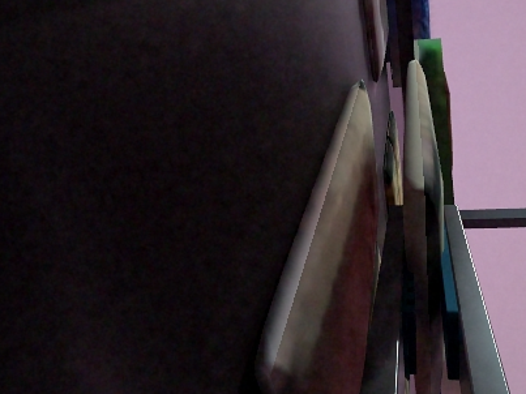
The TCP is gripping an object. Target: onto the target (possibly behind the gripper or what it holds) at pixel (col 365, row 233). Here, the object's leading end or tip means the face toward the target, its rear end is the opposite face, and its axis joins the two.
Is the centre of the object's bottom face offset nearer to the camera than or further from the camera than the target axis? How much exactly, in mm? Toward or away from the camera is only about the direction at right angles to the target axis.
Hard to tell from this view: probably between 2.0 mm nearer and 14.0 mm further. A closer look or another angle would help.
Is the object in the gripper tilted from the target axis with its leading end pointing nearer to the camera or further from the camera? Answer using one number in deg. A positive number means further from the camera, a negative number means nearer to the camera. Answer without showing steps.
-1
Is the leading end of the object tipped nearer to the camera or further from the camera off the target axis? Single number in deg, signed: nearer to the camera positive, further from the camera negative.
1
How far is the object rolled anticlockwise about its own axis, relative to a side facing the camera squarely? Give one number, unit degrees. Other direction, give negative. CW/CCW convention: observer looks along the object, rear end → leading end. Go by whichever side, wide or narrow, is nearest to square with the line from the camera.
32
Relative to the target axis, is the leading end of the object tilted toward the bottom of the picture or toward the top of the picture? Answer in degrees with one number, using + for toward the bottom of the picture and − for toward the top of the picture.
-1
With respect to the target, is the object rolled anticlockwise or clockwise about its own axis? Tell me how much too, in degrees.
Clockwise, 6°
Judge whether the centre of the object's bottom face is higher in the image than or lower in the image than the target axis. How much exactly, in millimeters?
Higher, 30.2 mm
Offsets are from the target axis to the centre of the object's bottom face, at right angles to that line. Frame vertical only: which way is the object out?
Toward the top
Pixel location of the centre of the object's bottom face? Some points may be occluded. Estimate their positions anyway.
(407, 171)
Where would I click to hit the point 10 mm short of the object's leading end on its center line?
(426, 170)
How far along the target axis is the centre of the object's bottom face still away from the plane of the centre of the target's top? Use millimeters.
22.8 mm
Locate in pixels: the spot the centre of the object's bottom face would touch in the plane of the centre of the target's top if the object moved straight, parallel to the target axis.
(366, 172)
